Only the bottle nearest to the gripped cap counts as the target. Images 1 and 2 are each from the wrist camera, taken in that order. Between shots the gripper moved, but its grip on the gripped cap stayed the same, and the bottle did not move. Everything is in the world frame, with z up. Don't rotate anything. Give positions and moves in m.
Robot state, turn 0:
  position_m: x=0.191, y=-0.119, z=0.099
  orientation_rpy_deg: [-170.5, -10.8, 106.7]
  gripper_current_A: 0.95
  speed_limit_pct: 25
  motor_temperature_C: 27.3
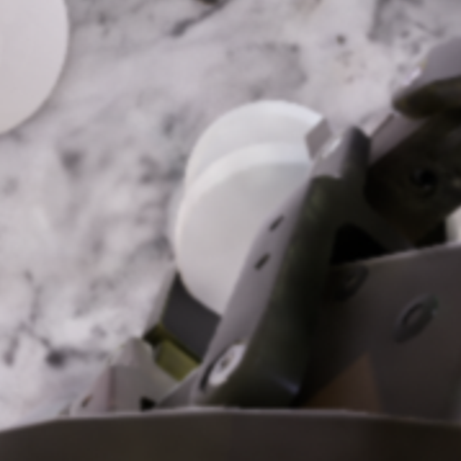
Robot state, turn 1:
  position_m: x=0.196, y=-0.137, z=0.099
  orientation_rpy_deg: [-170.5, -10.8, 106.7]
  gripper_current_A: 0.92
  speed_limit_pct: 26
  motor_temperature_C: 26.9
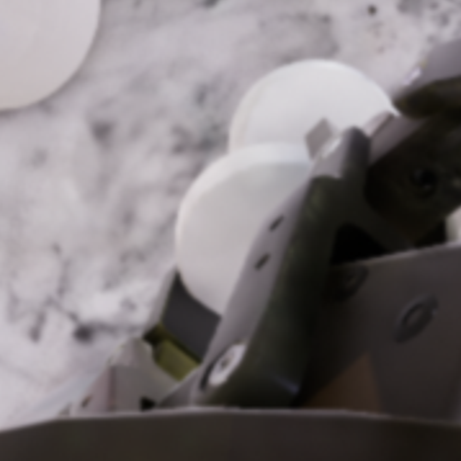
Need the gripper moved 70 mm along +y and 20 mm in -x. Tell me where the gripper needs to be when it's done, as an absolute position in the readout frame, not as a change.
x=0.176, y=-0.067, z=0.099
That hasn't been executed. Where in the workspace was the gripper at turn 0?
x=0.191, y=-0.119, z=0.099
